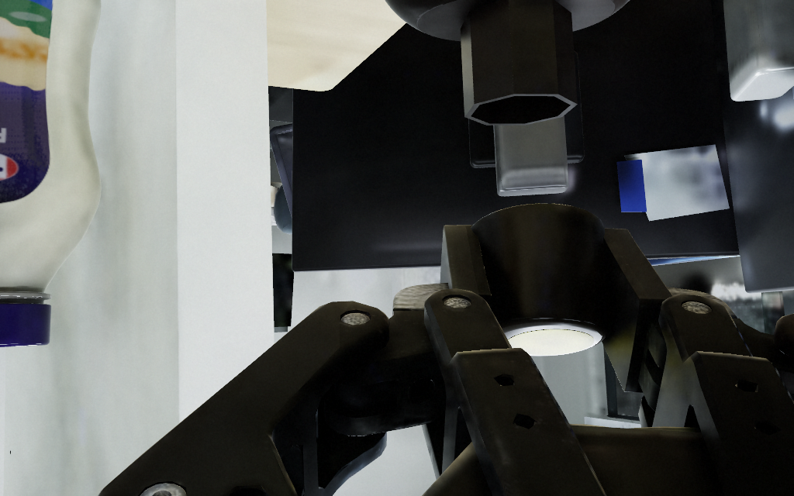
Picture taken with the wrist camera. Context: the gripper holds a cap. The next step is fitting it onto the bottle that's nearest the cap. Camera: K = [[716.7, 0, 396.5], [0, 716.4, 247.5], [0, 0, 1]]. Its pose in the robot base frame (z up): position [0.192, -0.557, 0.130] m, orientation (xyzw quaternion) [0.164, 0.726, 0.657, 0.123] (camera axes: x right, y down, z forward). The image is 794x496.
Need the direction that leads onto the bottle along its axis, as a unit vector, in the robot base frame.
[0.00, 0.00, -1.00]

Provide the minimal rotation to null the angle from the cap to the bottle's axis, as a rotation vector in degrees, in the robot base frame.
[-18, 4, 0]

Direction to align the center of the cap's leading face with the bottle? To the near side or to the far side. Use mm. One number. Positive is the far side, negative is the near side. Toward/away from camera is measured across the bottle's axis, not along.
-4

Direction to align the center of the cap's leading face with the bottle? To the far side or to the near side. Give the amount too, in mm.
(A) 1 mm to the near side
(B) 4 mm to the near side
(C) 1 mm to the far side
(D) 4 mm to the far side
B

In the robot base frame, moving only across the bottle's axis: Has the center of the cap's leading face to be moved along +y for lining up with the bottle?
no

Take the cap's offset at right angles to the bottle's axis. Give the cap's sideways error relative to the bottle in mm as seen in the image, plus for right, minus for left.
+2 mm

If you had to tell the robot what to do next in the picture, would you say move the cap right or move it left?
I'd say move it left.

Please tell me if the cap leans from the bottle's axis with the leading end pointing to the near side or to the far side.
far side

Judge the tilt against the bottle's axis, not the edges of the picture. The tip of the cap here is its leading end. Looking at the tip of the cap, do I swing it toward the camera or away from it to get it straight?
Toward
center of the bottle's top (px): [520, 110]
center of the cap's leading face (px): [534, 234]
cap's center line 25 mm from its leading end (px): [541, 335]
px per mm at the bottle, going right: 4.3
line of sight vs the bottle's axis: 74°
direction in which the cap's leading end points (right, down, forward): [0.02, -0.91, 0.42]
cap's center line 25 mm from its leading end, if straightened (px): [540, 340]
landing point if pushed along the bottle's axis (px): [527, 114]
